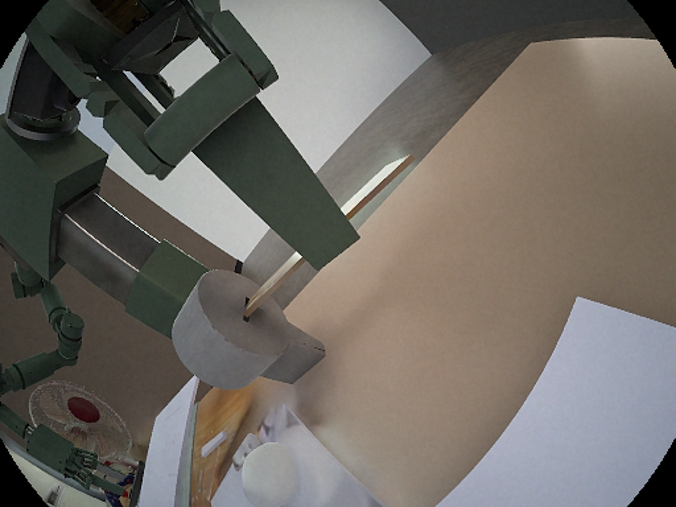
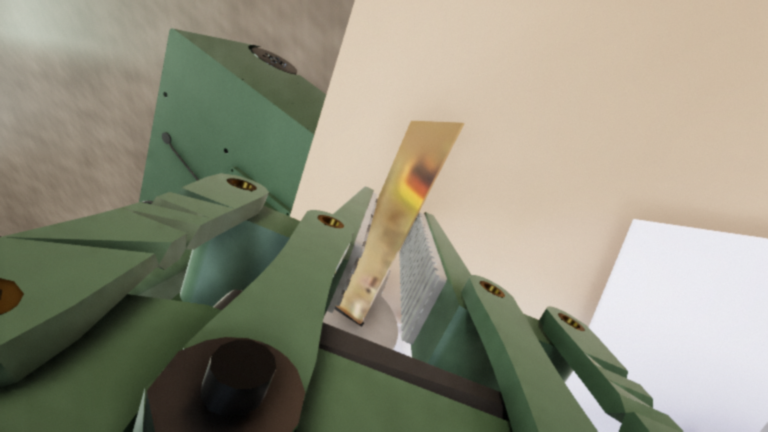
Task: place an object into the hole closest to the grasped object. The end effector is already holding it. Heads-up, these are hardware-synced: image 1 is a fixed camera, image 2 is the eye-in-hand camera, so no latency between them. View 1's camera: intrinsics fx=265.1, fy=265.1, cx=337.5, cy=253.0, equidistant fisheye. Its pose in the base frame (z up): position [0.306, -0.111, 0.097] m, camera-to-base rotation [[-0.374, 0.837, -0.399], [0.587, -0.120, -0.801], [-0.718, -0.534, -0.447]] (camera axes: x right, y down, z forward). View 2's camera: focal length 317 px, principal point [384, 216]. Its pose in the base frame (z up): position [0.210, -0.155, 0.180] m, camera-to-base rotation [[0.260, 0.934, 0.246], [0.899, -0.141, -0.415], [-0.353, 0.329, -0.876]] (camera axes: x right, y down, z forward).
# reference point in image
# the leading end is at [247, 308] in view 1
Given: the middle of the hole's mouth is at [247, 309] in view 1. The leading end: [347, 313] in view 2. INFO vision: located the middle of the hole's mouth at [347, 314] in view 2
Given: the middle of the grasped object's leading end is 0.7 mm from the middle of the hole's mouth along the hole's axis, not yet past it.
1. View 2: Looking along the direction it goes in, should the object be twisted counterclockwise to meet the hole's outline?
Yes.
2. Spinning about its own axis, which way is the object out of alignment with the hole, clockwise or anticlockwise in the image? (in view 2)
It's out clockwise.
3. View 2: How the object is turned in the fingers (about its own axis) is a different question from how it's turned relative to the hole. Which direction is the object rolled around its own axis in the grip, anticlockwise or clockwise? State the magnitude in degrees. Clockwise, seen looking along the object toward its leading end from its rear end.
26° clockwise
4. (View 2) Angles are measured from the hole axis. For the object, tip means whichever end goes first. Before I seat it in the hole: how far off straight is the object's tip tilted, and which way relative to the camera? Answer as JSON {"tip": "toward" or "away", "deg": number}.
{"tip": "toward", "deg": 6}
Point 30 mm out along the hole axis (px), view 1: [279, 270]
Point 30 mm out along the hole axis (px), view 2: [367, 274]
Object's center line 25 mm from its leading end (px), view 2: [364, 276]
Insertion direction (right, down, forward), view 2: [-0.38, 0.80, 0.46]
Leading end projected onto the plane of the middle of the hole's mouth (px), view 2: [346, 314]
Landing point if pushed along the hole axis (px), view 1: [247, 308]
